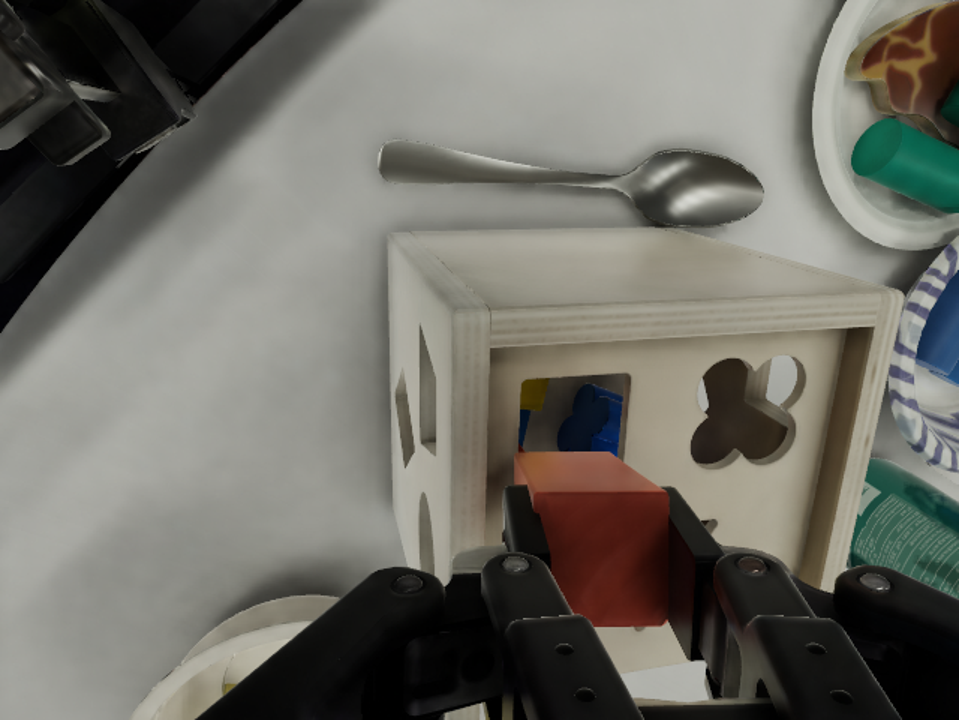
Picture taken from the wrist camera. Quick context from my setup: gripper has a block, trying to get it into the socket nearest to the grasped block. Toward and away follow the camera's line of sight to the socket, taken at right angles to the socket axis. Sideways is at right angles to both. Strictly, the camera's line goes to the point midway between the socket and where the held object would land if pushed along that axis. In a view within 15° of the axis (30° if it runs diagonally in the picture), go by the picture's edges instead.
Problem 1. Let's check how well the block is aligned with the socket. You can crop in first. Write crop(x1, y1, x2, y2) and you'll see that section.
crop(290, 210, 800, 720)
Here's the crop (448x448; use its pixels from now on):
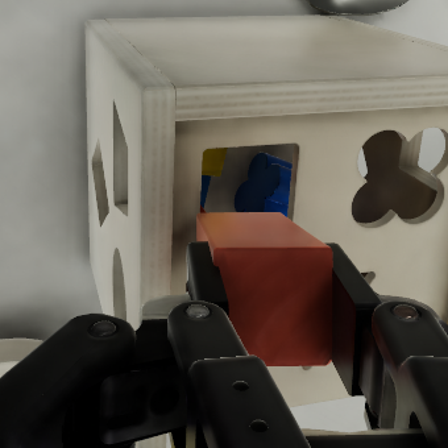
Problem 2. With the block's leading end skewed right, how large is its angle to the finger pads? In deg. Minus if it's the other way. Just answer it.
0
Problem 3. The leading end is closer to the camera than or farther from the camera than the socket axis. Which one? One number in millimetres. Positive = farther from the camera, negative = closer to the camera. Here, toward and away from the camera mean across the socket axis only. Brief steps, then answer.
Leading end at (239, 254), socket at (248, 193)
Gap along the axis ≈ 9.4 mm
Pushed straight in, it lands at (229, 241)
Its miss has a component of 25.7 px farther from the camera
Scale that way ≈ 2.43 px/mm
Offset = 25.7 / 2.43 = 10.6 mm
Answer: 10.6
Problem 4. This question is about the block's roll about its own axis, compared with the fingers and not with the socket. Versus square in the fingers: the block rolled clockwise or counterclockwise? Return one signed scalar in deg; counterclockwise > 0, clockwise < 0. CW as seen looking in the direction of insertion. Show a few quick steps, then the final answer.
Across its leading end, its midline runs from (196, 255) to (281, 253)
Square in the fingers, that would run from (196, 254) to (281, 254)
So it's rolled about 1° counterclockwise
Answer: 1
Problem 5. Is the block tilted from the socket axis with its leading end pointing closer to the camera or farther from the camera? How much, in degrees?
Farther, 22°
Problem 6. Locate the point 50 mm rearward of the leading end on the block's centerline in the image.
(266, 295)
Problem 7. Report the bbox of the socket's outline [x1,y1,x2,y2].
[198, 142, 299, 243]
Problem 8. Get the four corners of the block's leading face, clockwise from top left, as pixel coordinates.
(196, 212), (280, 210), (282, 296), (197, 298)
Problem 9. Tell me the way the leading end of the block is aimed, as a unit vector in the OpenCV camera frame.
[-0.02, -0.01, 1.00]
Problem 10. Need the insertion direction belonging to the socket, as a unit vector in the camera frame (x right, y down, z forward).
[-0.24, -0.31, 0.92]
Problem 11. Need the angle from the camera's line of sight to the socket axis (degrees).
32°
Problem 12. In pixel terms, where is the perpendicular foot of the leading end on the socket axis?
(259, 204)
